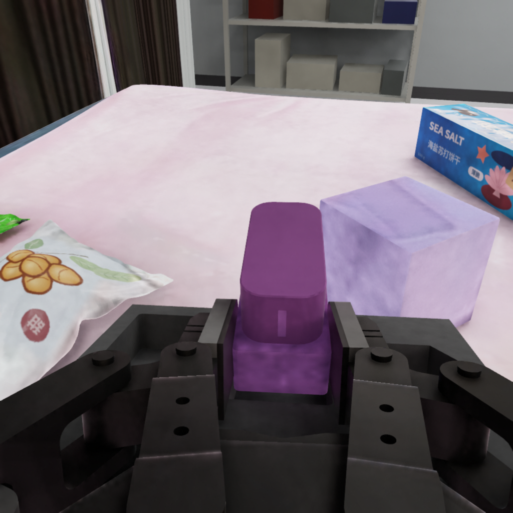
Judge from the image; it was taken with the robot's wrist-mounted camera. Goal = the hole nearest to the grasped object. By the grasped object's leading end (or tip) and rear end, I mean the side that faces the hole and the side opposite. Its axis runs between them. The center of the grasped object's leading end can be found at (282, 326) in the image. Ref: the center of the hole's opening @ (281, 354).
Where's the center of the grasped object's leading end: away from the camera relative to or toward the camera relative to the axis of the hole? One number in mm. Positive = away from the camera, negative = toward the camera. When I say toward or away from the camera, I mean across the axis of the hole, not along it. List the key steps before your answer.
Leading end at (282, 326), hole at (281, 354)
Gap along the axis ≈ 10.9 mm
Pushed straight in, it lands at (282, 353)
Its miss has a component of 0.8 px away from the camera
Scale that way ≈ 1.17 px/mm
Offset = 0.8 / 1.17 = 0.7 mm
So: 0.7
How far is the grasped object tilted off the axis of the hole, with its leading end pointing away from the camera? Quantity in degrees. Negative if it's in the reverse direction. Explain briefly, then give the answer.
If it were straight, the grasped object would be seen about 68° from end-on
It's seen about 48° from end-on
Its rear end leans 68 - 48 = 20° toward the camera, so its leading end points away from the camera
So: 20
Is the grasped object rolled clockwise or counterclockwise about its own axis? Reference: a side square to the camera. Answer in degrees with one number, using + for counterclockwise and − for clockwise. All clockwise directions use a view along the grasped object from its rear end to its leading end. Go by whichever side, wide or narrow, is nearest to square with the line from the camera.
-1
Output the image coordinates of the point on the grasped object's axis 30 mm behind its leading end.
(284, 259)
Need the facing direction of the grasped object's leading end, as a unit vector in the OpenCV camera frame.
[0.01, 0.83, 0.56]
